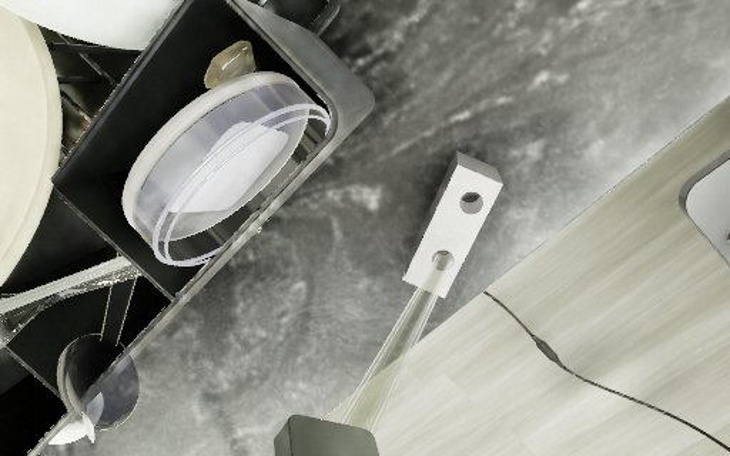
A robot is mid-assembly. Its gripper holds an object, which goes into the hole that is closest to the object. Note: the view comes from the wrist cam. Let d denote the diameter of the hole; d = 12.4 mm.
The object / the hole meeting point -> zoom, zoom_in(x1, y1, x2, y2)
zoom_in(360, 190, 510, 340)
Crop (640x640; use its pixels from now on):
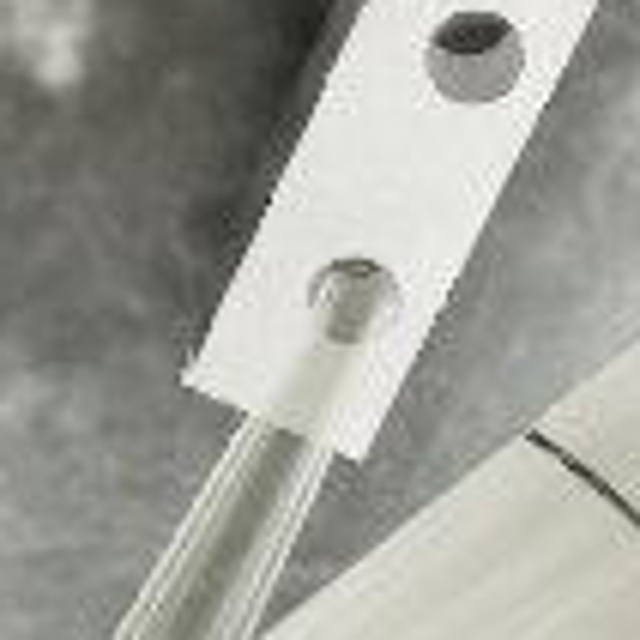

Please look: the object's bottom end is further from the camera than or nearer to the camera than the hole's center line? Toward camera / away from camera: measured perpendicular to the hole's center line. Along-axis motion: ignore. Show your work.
Leading end at [359, 303], hole at [353, 301]
Gap along the axis ≈ 5.6 mm
Pushed straight in, it lands at [360, 288]
Its miss has a component of 12.6 px nearer to the camera
Scale that way ≈ 7.26 px/mm
Offset = 12.6 / 7.26 = 1.7 mm
=> Nearer

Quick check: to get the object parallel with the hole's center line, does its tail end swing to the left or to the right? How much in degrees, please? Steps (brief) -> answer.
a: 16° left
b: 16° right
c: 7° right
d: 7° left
Leading end at [359, 303]
50 mm back along its center line: [292, 432]
If it were straight, that would be at [352, 469]
The difference has a component of 62.3 px to the left
At about 9.63 px/mm, that's 62.3 / 9.63 = 6.5 mm
Its tail end leans asin(6.5 / 50) = 7° that way, so its leading end points to the right
=> c

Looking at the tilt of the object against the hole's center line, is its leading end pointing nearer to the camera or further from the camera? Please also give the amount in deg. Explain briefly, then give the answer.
Leading end at [359, 303]
50 mm back along its center line: [292, 432]
If it were straight, that would be at [352, 469]
The difference has a component of 30.8 px nearer to the camera
At about 8.76 px/mm, that's 30.8 / 8.76 = 3.5 mm
Its tail end leans asin(3.5 / 50) = 4° that way, so its leading end points further from the camera
=> Further, 4°

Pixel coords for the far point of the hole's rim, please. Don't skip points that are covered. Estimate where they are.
[351, 345]

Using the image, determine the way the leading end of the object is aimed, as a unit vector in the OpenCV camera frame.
[0.29, -0.21, 0.93]

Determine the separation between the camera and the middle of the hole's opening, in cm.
28.1 cm

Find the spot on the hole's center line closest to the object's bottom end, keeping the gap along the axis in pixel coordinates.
[352, 316]

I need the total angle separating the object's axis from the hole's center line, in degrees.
8°
